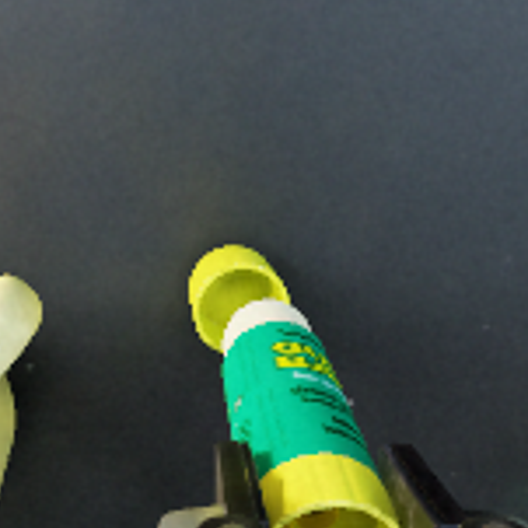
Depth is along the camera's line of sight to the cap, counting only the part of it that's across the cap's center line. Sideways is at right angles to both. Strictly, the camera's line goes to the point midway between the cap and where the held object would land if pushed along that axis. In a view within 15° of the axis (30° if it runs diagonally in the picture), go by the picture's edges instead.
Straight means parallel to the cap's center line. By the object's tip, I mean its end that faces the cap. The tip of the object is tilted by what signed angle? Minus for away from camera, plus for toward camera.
+4°
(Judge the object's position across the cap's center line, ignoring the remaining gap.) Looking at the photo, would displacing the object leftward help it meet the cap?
Yes
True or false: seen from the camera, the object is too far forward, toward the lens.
False
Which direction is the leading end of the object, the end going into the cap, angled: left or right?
right
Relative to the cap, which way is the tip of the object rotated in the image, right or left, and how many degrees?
Right, 4 degrees
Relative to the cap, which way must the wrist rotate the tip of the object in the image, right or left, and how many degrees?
Left, 4 degrees
